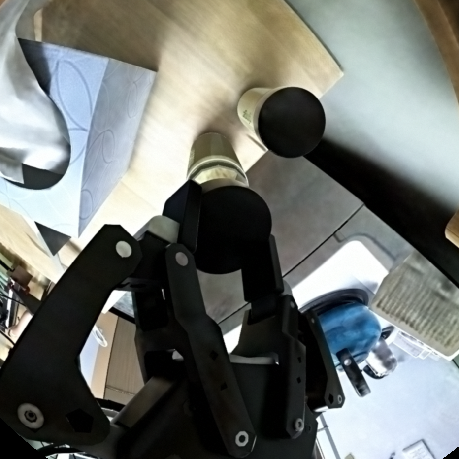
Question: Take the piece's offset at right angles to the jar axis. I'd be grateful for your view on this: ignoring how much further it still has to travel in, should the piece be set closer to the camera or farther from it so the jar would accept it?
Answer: farther

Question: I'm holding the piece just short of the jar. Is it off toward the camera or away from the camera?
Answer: It's off toward the camera.

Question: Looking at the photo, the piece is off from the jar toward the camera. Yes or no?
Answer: Yes

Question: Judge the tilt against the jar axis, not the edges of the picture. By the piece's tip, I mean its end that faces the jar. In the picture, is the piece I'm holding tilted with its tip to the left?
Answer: Yes

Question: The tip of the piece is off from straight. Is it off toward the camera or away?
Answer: away

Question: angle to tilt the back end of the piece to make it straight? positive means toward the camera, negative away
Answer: -5°

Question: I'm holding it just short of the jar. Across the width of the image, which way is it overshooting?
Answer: To the left.

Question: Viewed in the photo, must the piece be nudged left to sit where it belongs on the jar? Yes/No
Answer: No
